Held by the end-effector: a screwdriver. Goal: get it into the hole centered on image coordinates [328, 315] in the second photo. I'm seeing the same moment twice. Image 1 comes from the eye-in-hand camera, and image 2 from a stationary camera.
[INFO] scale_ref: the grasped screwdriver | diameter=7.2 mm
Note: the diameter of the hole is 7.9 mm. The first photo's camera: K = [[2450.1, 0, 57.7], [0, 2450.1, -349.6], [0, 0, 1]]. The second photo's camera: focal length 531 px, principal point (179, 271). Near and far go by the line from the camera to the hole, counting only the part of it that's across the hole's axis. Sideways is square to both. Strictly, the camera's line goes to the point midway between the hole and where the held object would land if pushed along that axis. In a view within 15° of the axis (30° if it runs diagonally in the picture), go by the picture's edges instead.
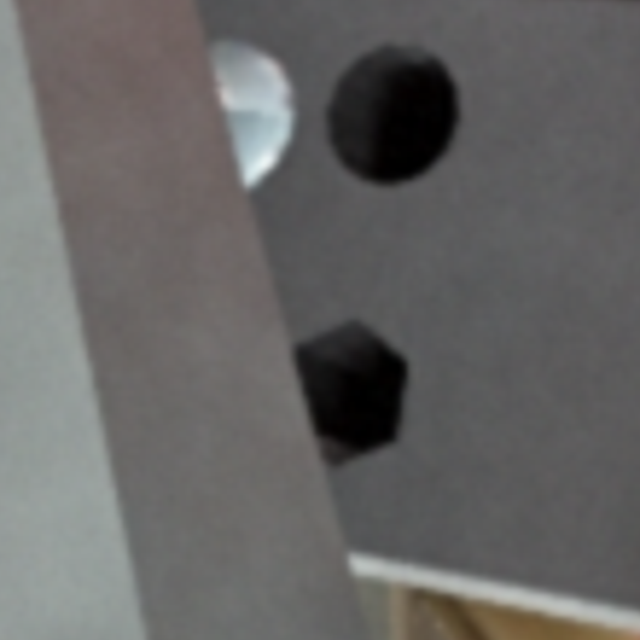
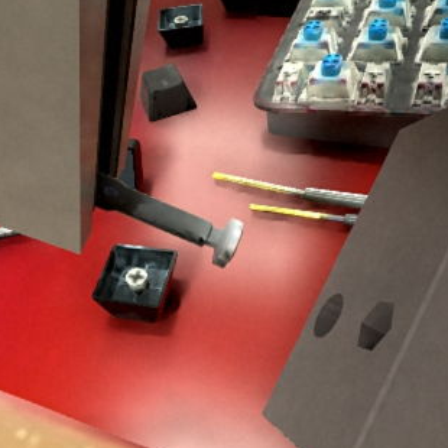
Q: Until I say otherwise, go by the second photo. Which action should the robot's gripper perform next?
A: Swing the screwdriver's back end 5.1° up in the image and 2.4° closer to the camera, pivoting on its leading end. Shift the screwdriver 2.7 mm down in the image and 5.4 mm farther from the camera. Then slide it straight in.

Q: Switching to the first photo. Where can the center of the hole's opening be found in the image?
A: (391, 113)

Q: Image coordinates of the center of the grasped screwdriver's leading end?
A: (233, 124)

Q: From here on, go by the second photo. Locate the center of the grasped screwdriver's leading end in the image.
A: (235, 246)

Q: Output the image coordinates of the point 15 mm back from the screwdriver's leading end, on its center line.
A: (136, 205)

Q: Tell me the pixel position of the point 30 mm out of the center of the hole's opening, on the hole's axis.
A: (158, 226)

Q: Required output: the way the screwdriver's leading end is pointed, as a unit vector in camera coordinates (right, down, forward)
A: [0.92, 0.38, 0.07]

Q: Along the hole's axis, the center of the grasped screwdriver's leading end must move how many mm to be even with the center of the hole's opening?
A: 19.3 mm

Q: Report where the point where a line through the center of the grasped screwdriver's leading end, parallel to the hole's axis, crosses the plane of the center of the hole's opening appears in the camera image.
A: (350, 307)

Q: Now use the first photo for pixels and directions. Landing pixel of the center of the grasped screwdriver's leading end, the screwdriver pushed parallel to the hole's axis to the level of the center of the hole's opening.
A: (406, 221)

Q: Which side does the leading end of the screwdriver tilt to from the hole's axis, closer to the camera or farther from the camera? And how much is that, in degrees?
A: 5.6° closer

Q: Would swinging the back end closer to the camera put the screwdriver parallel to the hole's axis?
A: yes

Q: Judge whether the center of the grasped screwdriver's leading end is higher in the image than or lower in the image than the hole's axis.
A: lower

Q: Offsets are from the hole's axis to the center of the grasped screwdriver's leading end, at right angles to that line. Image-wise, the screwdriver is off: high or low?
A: Low
